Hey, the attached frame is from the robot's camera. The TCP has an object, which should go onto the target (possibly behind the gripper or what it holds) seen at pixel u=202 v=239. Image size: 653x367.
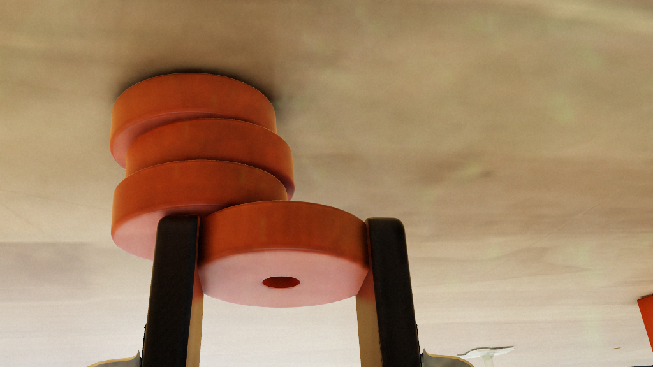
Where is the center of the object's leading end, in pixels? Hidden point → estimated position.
[282, 236]

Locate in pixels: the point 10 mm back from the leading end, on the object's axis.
[282, 282]

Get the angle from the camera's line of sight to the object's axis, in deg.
67°

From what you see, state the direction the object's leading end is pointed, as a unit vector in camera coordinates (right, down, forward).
[-0.02, -0.89, 0.46]

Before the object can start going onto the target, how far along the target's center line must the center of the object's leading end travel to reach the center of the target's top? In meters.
0.0018 m

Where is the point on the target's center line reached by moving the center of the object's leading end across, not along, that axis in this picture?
[202, 247]

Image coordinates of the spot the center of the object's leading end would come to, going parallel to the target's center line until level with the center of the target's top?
[282, 228]

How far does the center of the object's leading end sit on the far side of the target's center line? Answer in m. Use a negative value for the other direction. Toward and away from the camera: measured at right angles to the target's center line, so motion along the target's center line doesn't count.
-0.0046

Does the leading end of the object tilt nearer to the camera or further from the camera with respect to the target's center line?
Further

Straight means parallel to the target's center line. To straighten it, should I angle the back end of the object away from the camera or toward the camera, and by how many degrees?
Away from the camera, 2 degrees

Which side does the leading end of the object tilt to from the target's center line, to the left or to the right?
Right

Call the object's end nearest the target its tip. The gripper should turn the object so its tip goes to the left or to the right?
So the tip goes to the left.

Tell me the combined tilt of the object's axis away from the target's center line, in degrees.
5°
